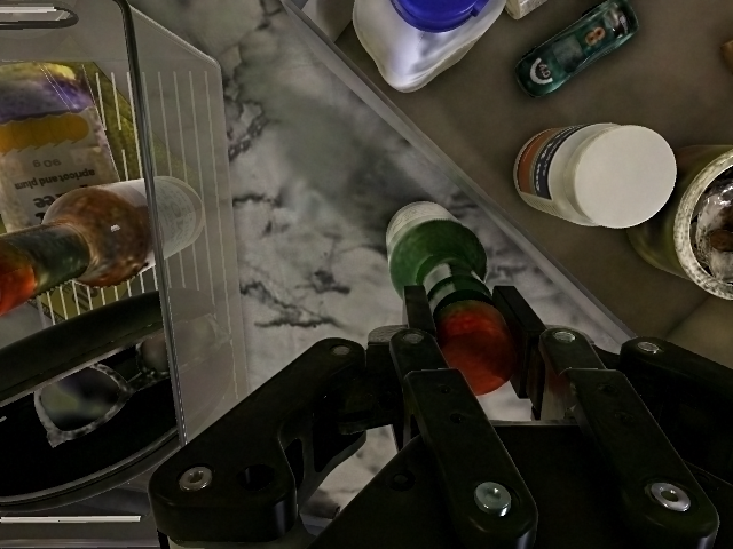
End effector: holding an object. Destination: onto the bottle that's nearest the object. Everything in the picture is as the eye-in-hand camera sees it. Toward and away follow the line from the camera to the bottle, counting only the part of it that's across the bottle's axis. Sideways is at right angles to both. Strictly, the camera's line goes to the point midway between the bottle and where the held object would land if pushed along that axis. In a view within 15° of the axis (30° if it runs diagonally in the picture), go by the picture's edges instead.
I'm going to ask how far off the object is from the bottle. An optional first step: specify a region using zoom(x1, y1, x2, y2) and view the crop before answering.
zoom(400, 260, 540, 400)
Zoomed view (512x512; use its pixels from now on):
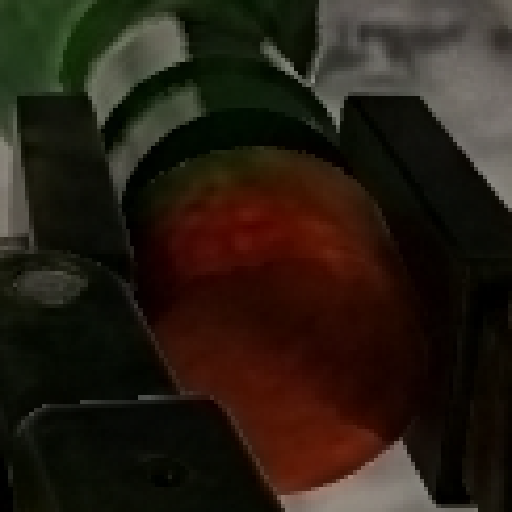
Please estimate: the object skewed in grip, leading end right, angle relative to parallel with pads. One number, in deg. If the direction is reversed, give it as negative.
0
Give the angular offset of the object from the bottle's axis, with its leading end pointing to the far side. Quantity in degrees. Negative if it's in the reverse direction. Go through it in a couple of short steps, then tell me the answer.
If it were straight, the object would be seen about 23° from end-on
It's seen about 37° from end-on
Its rear end leans 37 - 23 = 14° to the far side, so its leading end points to the near side
=> -14
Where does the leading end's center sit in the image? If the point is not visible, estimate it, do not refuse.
(241, 271)
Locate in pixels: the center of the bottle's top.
(240, 226)
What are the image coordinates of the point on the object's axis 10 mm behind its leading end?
(263, 341)
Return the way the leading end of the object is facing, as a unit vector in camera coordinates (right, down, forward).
[-0.01, -0.48, 0.88]
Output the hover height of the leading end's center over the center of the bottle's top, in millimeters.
9.4
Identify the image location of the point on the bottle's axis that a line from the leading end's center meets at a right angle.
(258, 262)
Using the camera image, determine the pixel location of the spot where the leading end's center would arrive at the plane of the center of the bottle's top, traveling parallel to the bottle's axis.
(223, 234)
